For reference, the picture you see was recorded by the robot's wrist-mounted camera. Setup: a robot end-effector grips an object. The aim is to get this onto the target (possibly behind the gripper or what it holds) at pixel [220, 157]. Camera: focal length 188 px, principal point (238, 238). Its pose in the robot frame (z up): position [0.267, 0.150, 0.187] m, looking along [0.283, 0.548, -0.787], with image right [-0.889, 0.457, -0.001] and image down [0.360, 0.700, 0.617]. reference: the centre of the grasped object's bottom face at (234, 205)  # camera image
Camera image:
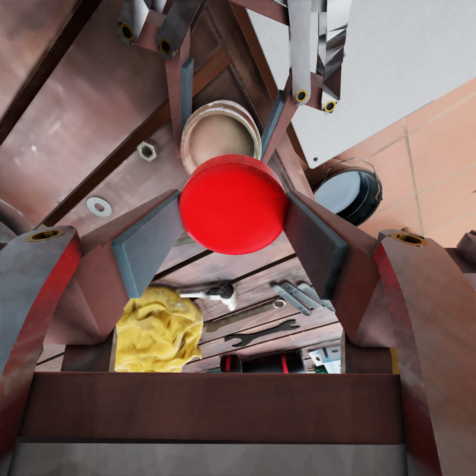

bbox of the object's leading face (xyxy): [183, 153, 284, 241]
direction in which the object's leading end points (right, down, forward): [0.01, -0.67, 0.74]
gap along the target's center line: 34.5 mm
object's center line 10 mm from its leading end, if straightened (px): (233, 214)
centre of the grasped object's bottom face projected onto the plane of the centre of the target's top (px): (235, 182)

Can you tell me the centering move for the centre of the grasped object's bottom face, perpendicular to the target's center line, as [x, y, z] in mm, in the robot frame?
[0.9, -19.3, 0.0]

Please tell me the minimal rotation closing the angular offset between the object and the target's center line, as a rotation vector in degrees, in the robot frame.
[3, -2, 0]

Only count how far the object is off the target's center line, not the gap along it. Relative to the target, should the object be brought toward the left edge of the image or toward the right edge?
It should be brought toward the left edge.

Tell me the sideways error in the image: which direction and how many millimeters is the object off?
Right, 12.3 mm

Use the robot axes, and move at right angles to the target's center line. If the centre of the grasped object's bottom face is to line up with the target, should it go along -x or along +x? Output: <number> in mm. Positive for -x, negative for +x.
-0.9

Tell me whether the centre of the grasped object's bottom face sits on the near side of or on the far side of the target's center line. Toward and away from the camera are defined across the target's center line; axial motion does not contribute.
far side

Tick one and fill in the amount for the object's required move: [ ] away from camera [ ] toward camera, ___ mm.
Toward camera, 15.0 mm

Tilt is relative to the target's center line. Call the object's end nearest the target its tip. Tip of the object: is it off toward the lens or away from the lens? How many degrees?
Toward the lens, 4.0°

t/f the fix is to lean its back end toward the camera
true

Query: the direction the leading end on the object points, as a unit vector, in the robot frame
[-0.04, -0.06, -1.00]
